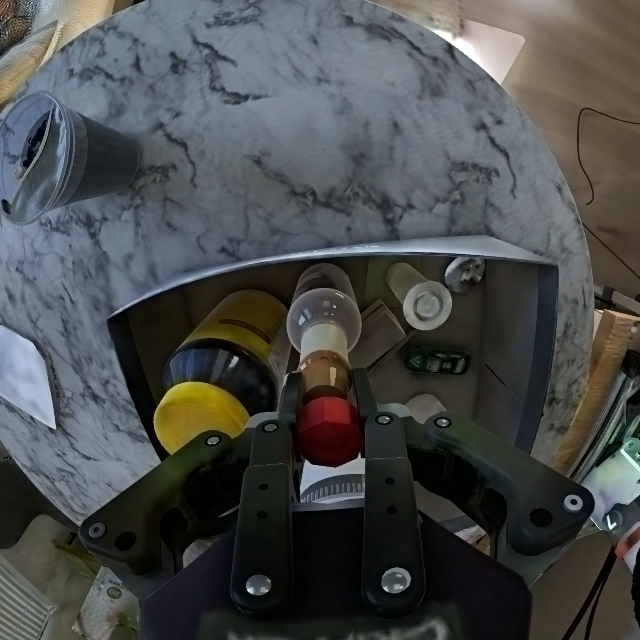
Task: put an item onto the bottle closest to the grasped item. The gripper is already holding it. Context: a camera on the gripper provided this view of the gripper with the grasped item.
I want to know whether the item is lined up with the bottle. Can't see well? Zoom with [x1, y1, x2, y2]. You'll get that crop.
[270, 350, 370, 450]
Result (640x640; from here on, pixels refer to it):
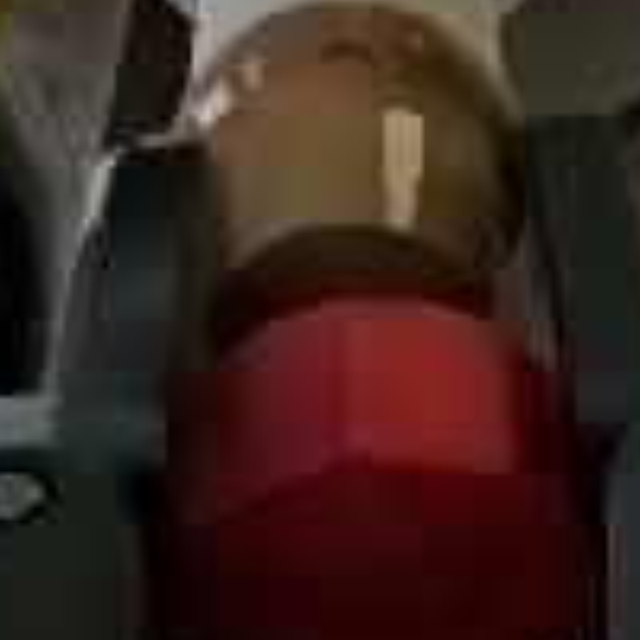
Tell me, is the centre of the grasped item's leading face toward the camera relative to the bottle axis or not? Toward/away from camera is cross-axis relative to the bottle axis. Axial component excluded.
No
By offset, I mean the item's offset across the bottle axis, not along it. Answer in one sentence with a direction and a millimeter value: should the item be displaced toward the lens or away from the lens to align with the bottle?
It should be displaced 2.5 mm toward the lens.
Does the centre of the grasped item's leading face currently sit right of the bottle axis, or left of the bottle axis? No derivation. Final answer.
Right
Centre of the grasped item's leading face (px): (379,452)
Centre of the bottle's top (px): (347,342)
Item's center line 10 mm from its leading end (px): (381,562)
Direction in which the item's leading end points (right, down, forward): [0.01, -0.37, 0.93]
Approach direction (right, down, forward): [0.01, -0.36, 0.93]
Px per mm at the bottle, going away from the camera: 12.7
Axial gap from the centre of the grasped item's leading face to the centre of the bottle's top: 8.1 mm
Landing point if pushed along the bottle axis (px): (377,373)
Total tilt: 1 degree
